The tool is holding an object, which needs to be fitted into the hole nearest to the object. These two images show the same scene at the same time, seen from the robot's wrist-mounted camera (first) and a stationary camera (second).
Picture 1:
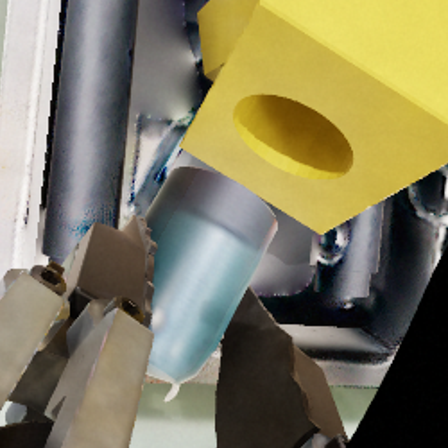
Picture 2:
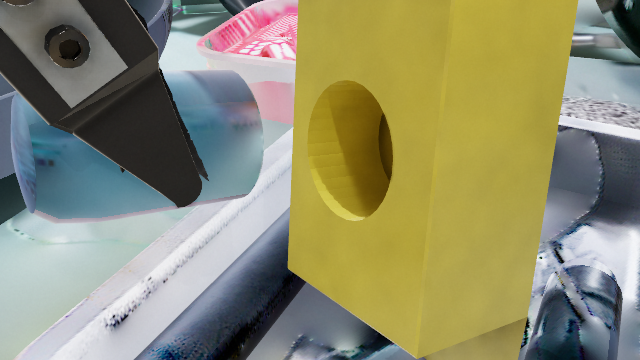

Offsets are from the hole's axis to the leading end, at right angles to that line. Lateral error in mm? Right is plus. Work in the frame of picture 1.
-7 mm
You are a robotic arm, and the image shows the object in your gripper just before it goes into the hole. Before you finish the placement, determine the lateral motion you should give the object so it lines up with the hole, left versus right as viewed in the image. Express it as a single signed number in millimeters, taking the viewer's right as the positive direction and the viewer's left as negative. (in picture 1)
+7 mm
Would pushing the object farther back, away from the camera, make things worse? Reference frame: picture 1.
No
